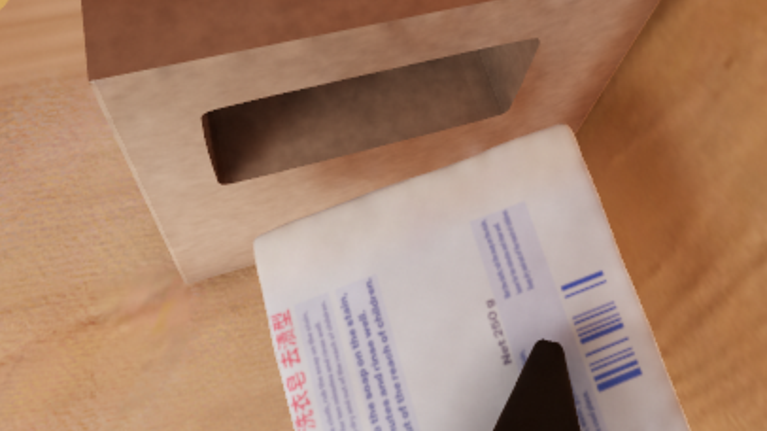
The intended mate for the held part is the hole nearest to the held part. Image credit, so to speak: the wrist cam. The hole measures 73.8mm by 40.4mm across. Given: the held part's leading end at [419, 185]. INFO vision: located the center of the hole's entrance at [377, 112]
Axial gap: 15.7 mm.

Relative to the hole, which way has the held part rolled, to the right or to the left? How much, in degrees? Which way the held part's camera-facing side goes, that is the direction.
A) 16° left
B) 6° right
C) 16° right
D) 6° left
A
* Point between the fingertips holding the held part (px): [545, 361]
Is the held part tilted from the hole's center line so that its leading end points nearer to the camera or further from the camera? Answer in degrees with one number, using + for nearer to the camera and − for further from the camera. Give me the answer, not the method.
+8
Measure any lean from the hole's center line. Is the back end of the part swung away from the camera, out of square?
Yes
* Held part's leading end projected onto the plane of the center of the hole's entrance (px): [400, 125]
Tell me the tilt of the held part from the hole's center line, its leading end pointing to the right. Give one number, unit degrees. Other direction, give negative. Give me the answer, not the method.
-1
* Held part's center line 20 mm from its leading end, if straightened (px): [445, 270]
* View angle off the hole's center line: 66°
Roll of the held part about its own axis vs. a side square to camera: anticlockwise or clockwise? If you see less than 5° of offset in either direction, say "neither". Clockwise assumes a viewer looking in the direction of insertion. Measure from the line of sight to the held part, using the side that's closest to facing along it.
neither
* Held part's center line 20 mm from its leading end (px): [447, 271]
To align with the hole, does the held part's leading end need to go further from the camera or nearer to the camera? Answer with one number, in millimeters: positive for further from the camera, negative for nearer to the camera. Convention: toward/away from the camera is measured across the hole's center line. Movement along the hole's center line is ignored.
-11.1
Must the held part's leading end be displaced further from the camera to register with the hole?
No
